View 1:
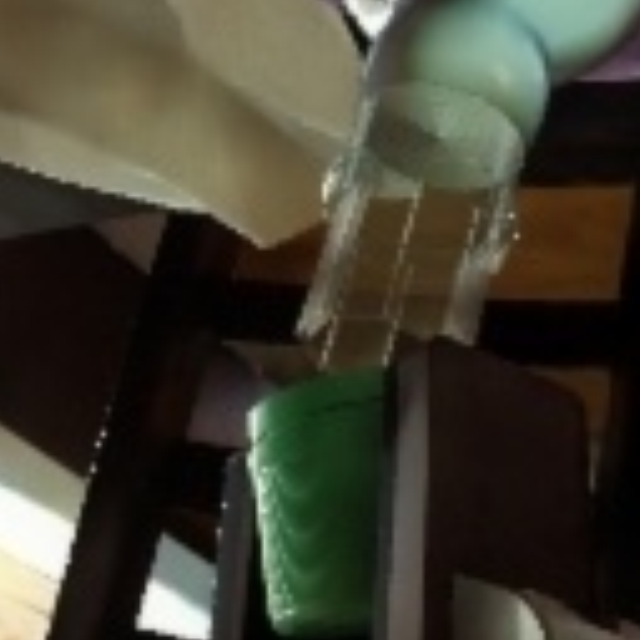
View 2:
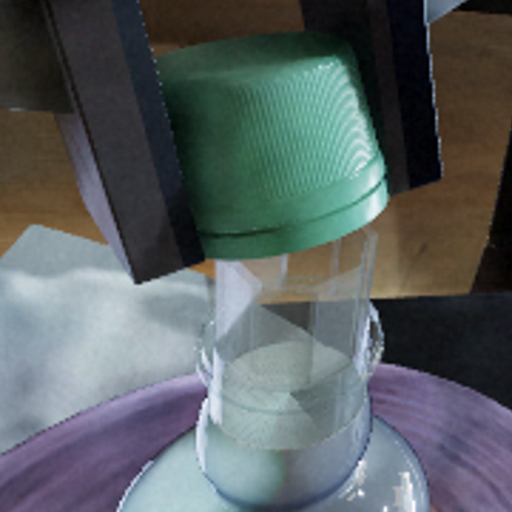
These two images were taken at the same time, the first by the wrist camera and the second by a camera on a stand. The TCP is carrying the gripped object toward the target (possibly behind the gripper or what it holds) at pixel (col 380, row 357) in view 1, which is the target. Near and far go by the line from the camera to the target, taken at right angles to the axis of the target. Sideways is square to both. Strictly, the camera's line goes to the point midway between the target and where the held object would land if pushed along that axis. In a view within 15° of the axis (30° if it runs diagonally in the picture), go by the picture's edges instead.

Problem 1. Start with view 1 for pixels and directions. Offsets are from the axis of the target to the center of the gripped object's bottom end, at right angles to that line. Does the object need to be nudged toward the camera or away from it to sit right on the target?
Away from it
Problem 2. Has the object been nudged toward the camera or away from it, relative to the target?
Toward it
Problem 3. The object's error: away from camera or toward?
Toward the camera.
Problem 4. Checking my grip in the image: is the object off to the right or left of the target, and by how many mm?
Left, 0.7 mm
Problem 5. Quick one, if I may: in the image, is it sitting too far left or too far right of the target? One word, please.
left
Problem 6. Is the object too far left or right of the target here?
left
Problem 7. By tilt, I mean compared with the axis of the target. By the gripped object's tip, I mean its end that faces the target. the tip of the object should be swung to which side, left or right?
right
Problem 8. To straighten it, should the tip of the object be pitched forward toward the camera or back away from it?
The tip should be pitched back away from the camera.
